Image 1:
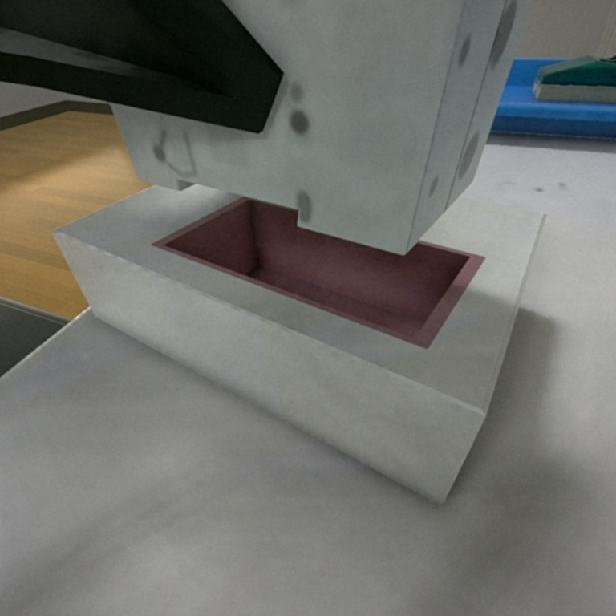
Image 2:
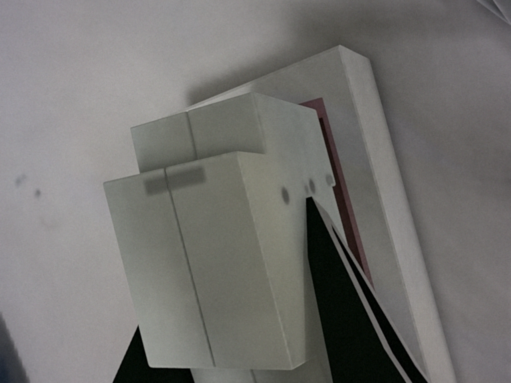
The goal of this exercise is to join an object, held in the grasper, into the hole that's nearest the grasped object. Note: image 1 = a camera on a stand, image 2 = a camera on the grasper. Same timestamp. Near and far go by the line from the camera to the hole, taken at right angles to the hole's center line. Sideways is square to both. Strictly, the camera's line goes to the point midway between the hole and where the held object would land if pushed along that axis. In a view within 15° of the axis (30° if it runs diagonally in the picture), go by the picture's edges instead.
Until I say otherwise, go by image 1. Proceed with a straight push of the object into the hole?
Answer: No. Shift the object 3.2 mm to the right and 8.4 mm away from the viewer. Then guide it straight in.
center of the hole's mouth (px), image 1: (310, 250)
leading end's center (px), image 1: (295, 183)
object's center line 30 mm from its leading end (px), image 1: (282, 14)
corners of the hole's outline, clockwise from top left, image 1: (163, 245), (244, 197), (470, 256), (424, 342)
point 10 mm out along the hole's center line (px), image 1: (309, 218)
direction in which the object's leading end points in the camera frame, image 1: [0.05, 0.75, 0.66]
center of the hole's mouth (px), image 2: (298, 231)
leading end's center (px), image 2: (292, 235)
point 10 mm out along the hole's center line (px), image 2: (286, 237)
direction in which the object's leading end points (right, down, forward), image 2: [0.44, -0.13, 0.89]
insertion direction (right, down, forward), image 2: [0.47, -0.13, 0.88]
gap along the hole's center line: 22.9 mm
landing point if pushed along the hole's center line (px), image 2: (320, 220)
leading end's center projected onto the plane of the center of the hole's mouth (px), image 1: (299, 267)
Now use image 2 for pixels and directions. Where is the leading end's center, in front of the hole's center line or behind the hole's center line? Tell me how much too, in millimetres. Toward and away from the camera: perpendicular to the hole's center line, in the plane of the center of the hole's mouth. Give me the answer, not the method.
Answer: in front, 9.0 mm
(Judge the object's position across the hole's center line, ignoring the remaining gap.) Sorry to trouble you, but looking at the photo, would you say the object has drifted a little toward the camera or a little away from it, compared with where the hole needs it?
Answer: toward
